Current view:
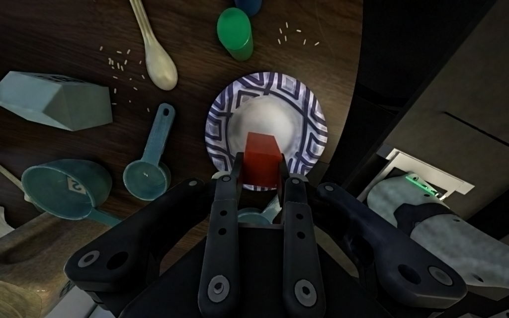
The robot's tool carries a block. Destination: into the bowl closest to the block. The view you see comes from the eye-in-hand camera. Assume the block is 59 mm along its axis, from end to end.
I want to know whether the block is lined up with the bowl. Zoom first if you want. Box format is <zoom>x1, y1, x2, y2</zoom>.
<zoom>140, 20, 320, 200</zoom>
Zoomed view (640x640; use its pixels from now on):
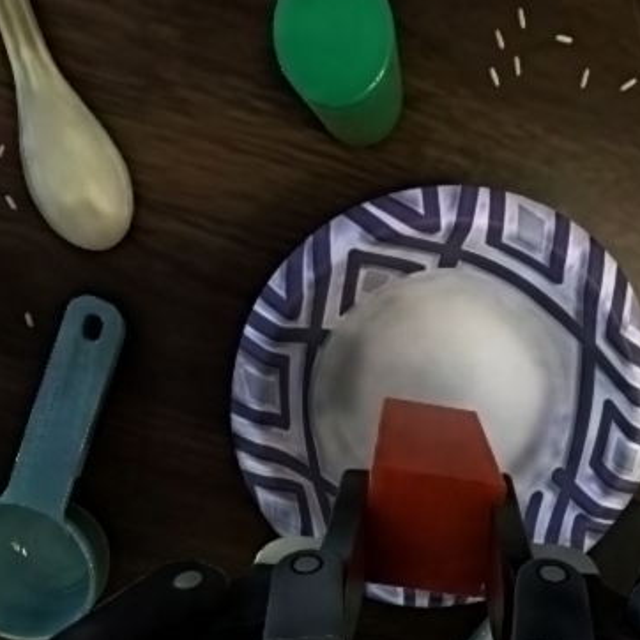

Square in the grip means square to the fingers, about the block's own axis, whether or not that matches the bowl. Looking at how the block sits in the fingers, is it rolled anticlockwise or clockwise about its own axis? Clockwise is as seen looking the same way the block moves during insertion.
Clockwise

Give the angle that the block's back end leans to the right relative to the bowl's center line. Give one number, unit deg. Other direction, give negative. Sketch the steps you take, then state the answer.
Leading end at [422, 447]
50 mm back along its center line: [427, 518]
If it were straight, that would be at [422, 518]
The difference has a component of 5.3 px to the right
At about 4.2 px/mm, that's 5.3 / 4.2 = 1.3 mm
Its back end leans asin(1.3 / 50) = 1° that way, so its leading end points to the left
Answer: 1
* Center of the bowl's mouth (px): [443, 429]
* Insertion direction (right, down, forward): [0.03, -0.41, 0.91]
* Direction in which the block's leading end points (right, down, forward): [0.00, -0.41, 0.91]
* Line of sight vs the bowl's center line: 18°
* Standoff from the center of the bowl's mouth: 19.9 mm
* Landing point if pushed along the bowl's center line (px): [423, 428]
